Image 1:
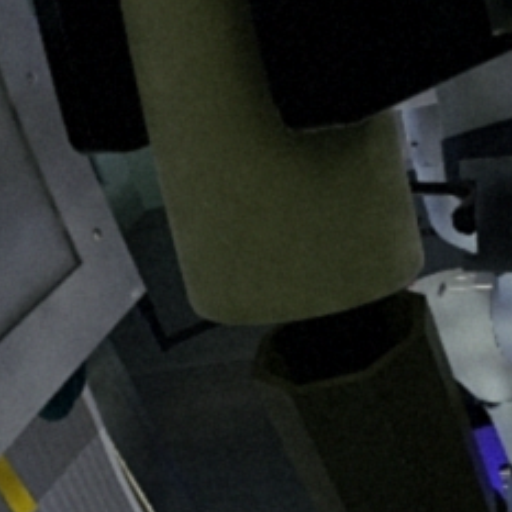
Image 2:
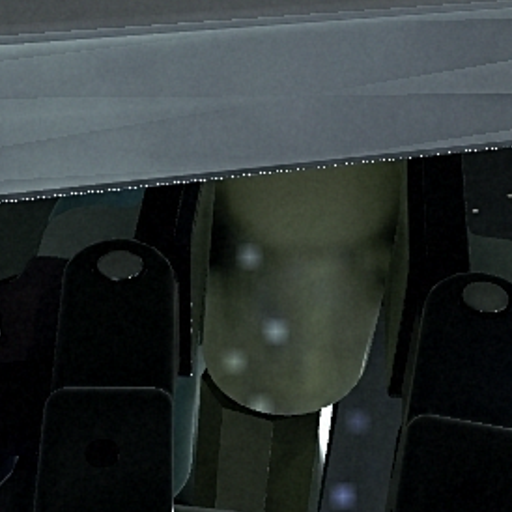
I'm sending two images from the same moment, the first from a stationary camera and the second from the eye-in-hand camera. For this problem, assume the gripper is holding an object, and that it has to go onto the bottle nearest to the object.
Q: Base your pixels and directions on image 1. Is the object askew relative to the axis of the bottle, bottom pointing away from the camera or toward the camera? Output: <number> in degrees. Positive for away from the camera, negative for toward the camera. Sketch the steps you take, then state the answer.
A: If it were straight, the object would be seen about 66° from end-on
It's seen about 75° from end-on
Its rear end leans 75 - 66 = 9° away from the camera, so its bottom points toward the camera
Answer: -9

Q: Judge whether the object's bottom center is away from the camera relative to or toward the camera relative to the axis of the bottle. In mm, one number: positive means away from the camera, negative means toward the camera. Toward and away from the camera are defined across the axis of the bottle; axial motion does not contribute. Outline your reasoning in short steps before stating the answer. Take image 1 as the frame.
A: Image 1: bottom at (309, 289), bottle at (338, 333)
Image 2: bottom at (284, 352), bottle at (268, 378)
Let g be the gap along the axis, d the offset away from image 1's camera, and s the offset to the right in image 1
s ≈ -1.1 mm
In image 1 it looks 5.5 mm out along the axis: 0.88 g + 0.47 d = 5.5
In image 2 it looks 4.0 mm out along the axis: 0.79 g - 0.42 d - 0.45 s = 4.0
Solving: g = 5.3 mm, d = 1.7 mm
Answer: 1.7

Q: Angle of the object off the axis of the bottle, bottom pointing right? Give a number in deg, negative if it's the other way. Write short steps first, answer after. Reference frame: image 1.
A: Bottom at (309, 289)
20 mm back along its center line: (272, 103)
If it were straight, that would be at (241, 116)
The difference has a component of 33.8 px right
At about 9.89 px/mm, that's 33.8 / 9.89 = 3.4 mm
Its rear end leans asin(3.4 / 20) = 10° that way, so its bottom points left
Answer: -10

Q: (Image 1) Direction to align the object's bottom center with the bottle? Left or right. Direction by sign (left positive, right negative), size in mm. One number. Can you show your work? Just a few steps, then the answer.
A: Bottom at (309, 289), bottle at (338, 333)
Gap along the axis ≈ 5.4 mm
Pushed straight on, it lands at (326, 331)
Its miss has a component of 10.6 px left
Scale that way ≈ 9.26 px/mm
Offset = 10.6 / 9.26 = 1.1 mm
Answer: -1.1
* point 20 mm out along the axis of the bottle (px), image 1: (272, 165)
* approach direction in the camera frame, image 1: [0.30, 0.91, 0.29]
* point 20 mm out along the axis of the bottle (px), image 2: (280, 268)
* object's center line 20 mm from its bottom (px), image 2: (295, 260)
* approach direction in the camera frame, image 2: [-0.06, 0.77, 0.63]
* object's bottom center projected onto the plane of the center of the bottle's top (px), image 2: (281, 380)
